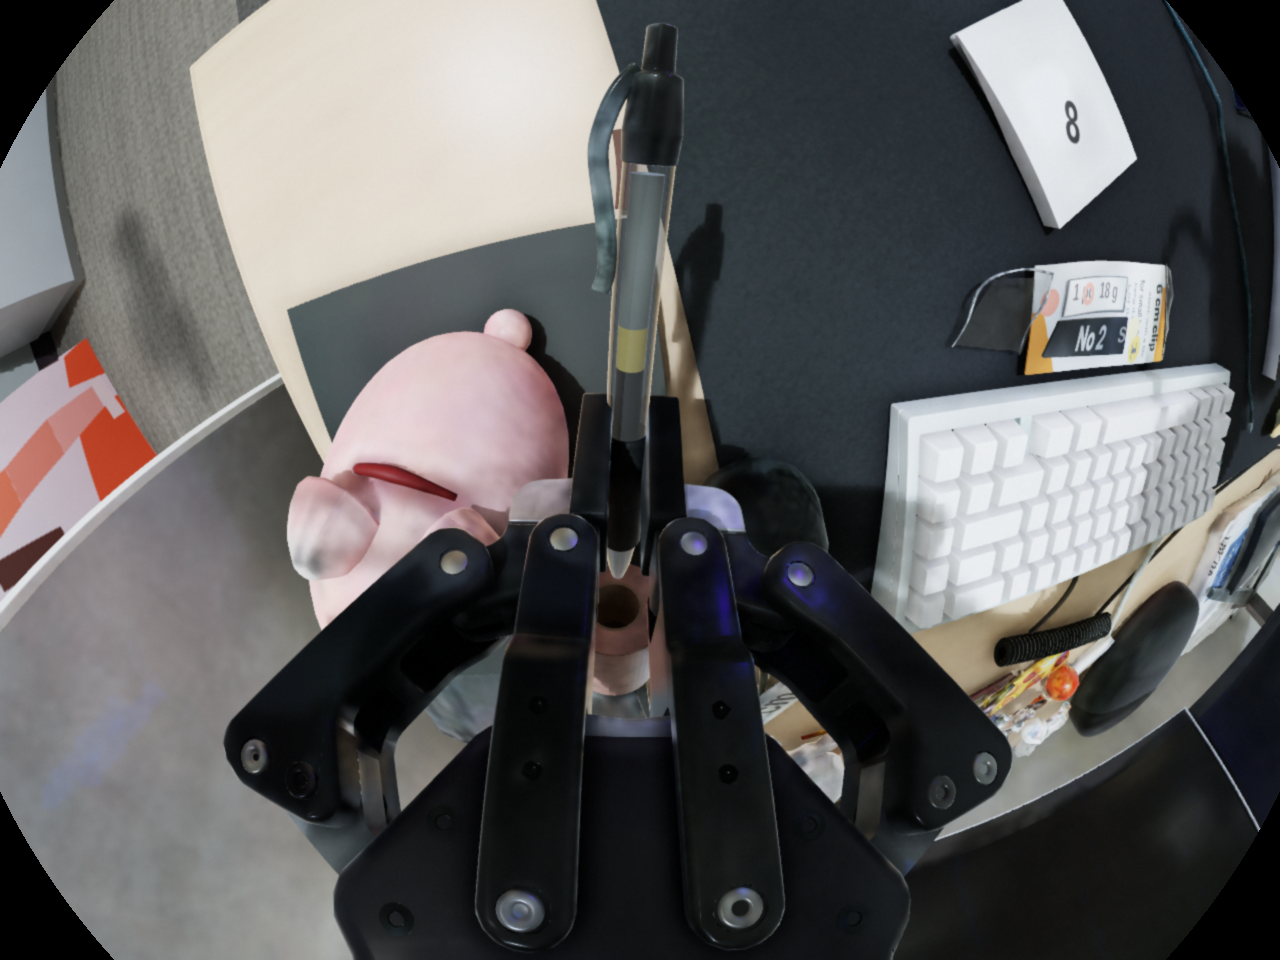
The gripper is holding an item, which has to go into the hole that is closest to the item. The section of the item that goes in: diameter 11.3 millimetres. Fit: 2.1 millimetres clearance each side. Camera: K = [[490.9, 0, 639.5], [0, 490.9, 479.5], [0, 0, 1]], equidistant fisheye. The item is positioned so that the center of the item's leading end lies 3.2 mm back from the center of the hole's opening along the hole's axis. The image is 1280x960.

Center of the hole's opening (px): (614, 605)
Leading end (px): (617, 574)
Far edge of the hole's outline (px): (615, 584)
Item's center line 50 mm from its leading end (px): (627, 447)
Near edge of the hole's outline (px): (613, 628)
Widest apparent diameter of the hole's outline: 50 px
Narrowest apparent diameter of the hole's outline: 44 px
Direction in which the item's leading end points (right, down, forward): [-0.08, 0.75, 0.65]
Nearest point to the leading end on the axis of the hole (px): (614, 601)
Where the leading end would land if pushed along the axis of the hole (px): (617, 579)

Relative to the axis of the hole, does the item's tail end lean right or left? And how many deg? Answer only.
Right, 1.1°

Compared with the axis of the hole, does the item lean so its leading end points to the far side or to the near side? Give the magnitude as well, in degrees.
Near side, 7.4°

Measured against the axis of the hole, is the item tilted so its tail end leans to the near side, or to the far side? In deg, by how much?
Far side, 7.4°

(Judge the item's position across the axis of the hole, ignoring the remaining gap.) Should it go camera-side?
Yes.

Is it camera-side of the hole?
No.
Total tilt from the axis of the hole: 7.5°
